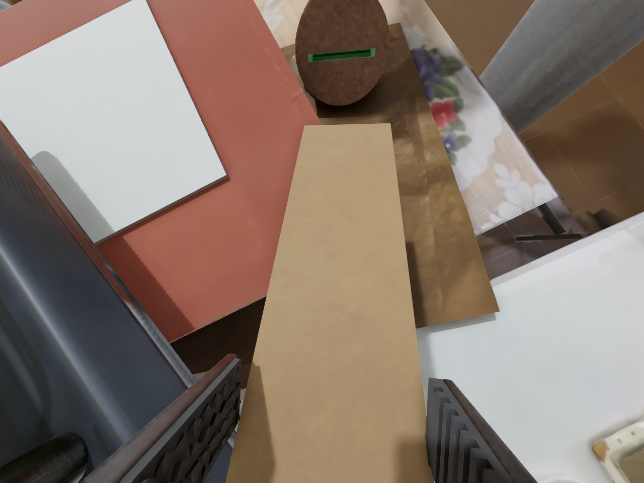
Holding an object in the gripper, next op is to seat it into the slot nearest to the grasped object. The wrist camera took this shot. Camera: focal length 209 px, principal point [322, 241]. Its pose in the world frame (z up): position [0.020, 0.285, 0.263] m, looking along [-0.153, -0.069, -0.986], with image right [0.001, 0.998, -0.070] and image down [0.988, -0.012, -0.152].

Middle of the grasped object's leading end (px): [346, 126]
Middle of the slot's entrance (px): [341, 55]
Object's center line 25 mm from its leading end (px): [345, 148]
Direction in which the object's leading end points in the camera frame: [0.09, -0.87, 0.49]
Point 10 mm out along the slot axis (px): [341, 58]
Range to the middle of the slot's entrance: 31.2 cm

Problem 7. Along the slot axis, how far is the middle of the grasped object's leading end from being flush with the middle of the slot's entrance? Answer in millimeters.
Hard to tell from this far: roughly 140 to 172 mm. A closer look would settle it.
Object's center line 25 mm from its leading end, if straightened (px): [347, 146]
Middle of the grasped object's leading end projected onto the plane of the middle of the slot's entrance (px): [341, 55]

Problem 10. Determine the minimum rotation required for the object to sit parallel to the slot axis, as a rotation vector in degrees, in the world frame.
[-2, -3, 3]

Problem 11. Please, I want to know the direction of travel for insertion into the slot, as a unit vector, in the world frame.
[-0.91, 0.00, -0.41]

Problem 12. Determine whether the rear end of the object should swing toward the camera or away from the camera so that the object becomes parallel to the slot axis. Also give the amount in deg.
3 deg toward

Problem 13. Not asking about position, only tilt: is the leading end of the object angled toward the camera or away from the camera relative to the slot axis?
Toward

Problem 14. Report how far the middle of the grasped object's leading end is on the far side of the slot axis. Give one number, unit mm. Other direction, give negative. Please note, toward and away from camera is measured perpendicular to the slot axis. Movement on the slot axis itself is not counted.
0.4

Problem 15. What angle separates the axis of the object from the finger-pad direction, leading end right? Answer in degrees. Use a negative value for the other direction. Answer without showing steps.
-1

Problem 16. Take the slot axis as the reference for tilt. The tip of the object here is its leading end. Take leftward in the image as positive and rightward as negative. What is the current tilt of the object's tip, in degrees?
-4°

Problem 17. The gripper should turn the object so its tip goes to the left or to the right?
So the tip goes to the left.

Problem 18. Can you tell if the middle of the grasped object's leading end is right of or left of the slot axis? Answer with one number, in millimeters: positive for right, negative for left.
0.3
